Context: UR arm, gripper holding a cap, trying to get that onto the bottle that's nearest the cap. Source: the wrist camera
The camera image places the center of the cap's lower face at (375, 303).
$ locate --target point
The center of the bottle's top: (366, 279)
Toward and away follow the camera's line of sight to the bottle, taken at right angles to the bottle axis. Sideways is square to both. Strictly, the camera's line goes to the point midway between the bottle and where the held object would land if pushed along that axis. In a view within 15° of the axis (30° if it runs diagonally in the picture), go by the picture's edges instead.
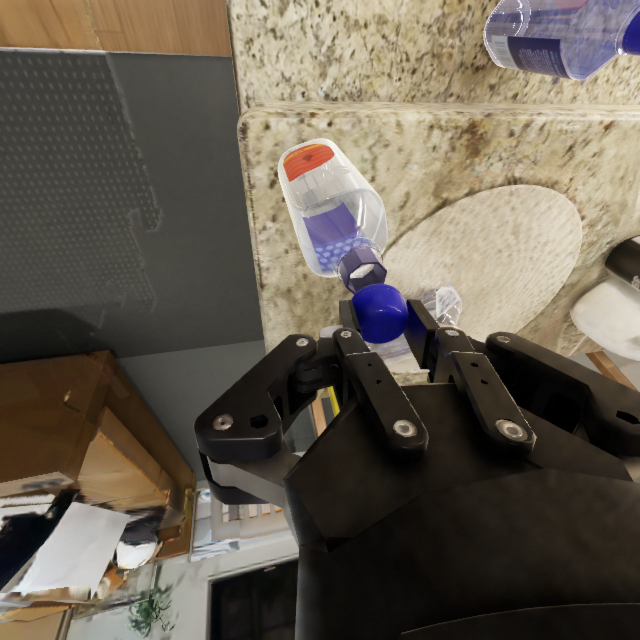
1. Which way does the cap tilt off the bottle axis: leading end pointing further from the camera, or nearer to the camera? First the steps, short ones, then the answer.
Leading end at (375, 303)
20 mm back along its center line: (381, 328)
If it were straight, that would be at (388, 327)
The difference has a component of 2.1 px nearer to the camera
At about 1.15 px/mm, that's 2.1 / 1.15 = 1.8 mm
Its tail end leans asin(1.8 / 20) = 5° that way, so its leading end points further from the camera
Answer: further
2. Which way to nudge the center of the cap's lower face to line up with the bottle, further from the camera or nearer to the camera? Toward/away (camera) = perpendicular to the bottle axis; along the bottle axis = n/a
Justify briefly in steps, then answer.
Leading end at (375, 303), bottle at (366, 279)
Gap along the axis ≈ 16.4 mm
Pushed straight on, it lands at (367, 286)
Its miss has a component of 6.1 px further from the camera
Scale that way ≈ 1.19 px/mm
Offset = 6.1 / 1.19 = 5.1 mm
Answer: nearer
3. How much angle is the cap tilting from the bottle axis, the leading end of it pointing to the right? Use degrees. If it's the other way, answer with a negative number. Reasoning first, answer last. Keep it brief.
Leading end at (375, 303)
20 mm back along its center line: (381, 328)
If it were straight, that would be at (388, 327)
The difference has a component of 6.7 px to the left
At about 1.89 px/mm, that's 6.7 / 1.89 = 3.5 mm
Its tail end leans asin(3.5 / 20) = 10° that way, so its leading end points to the right
Answer: 10
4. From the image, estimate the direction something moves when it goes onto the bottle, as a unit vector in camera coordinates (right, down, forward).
[-0.21, -0.69, 0.69]
